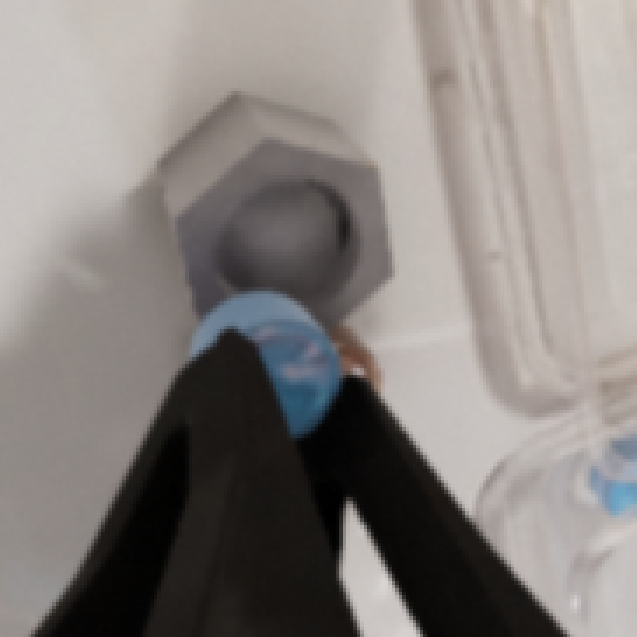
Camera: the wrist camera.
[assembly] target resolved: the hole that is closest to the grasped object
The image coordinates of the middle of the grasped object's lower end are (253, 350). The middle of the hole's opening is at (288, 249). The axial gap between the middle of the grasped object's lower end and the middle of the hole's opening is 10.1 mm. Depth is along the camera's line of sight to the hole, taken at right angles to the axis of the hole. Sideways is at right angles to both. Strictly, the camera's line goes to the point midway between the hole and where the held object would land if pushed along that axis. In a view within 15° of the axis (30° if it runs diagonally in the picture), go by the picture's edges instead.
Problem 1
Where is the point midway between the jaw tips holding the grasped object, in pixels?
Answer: (271, 376)
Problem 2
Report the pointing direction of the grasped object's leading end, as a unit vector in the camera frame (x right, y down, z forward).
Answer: [-0.25, -0.28, 0.93]
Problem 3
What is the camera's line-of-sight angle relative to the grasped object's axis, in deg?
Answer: 30
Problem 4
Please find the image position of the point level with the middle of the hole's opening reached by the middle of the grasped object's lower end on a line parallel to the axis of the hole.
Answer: (242, 319)
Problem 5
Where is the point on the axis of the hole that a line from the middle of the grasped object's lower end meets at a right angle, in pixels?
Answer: (303, 275)
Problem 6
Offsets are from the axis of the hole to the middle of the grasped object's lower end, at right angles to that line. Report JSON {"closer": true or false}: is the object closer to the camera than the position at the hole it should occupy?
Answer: {"closer": false}
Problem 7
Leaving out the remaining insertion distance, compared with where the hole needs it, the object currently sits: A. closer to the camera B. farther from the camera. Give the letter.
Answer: B
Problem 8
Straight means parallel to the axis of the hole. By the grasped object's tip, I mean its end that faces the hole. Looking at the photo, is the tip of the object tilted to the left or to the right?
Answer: To the left.
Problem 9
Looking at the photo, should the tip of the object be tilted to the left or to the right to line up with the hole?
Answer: To the right.
